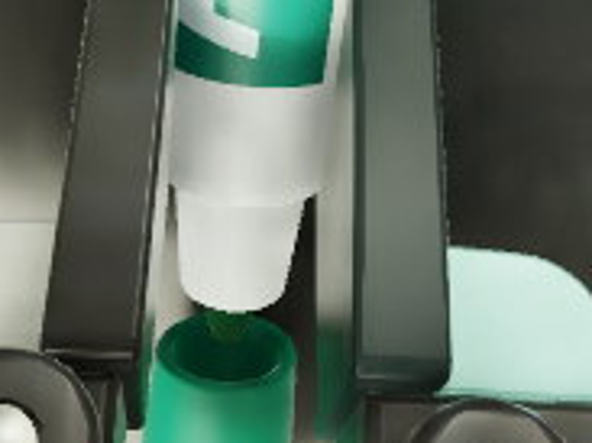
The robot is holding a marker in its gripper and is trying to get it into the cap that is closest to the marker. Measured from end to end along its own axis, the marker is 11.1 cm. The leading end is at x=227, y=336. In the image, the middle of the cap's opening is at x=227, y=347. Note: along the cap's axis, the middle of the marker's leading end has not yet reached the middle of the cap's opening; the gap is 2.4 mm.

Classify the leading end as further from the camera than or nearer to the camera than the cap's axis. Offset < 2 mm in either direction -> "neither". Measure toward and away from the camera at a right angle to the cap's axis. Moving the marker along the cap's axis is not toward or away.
neither
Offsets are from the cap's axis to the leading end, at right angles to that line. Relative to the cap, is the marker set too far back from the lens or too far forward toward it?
Too far forward toward the lens, 2 mm.
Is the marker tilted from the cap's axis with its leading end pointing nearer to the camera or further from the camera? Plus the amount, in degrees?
Further, 5 degrees
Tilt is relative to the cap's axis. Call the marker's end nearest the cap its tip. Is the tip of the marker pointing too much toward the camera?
No
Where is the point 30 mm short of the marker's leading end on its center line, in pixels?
x=250, y=79
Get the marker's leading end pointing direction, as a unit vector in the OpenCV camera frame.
[-0.07, 0.86, 0.50]
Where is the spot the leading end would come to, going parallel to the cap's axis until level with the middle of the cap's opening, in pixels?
x=225, y=354
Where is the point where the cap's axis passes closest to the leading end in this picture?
x=229, y=329
